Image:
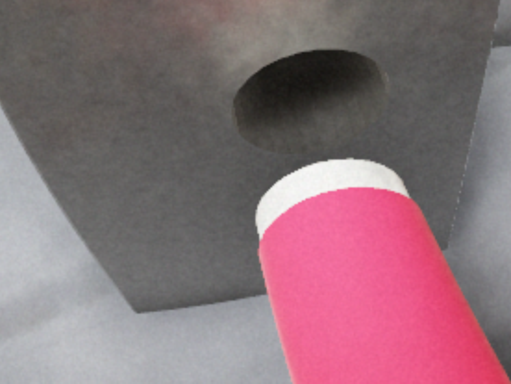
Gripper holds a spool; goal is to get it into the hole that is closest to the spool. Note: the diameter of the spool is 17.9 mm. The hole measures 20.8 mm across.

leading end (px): (331, 208)
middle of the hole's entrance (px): (312, 106)
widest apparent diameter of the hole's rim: 161 px
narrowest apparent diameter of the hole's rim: 100 px
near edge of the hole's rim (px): (297, 52)
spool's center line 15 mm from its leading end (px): (372, 319)
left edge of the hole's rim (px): (233, 125)
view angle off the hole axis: 52°
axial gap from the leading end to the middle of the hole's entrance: 16 mm
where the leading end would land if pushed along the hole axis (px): (298, 101)
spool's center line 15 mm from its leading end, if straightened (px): (375, 328)

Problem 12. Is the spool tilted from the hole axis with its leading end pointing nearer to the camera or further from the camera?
further

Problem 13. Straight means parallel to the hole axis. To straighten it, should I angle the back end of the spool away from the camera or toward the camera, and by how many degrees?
Away from the camera, 9 degrees

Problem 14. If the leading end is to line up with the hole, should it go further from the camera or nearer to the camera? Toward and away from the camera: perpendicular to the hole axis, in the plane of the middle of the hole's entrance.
further
